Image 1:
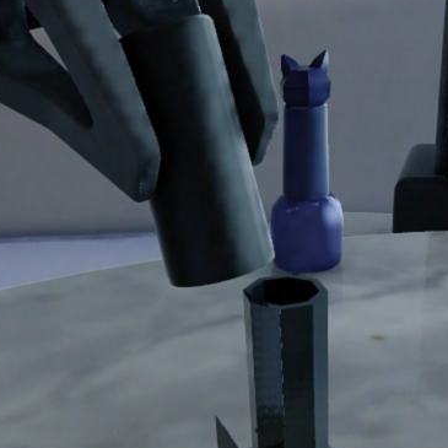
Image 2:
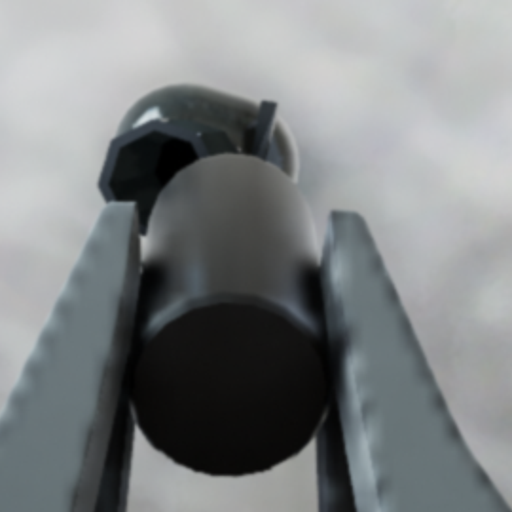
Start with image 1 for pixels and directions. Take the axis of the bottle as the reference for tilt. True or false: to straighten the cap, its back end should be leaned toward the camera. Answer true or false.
true
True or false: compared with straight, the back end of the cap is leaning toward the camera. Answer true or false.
false
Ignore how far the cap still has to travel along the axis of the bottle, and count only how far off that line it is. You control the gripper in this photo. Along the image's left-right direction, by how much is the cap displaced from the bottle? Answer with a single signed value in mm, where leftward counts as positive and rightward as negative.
+12 mm
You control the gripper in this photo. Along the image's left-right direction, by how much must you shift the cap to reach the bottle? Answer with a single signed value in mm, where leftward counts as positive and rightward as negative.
-12 mm
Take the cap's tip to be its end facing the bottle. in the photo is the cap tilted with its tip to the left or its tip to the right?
right
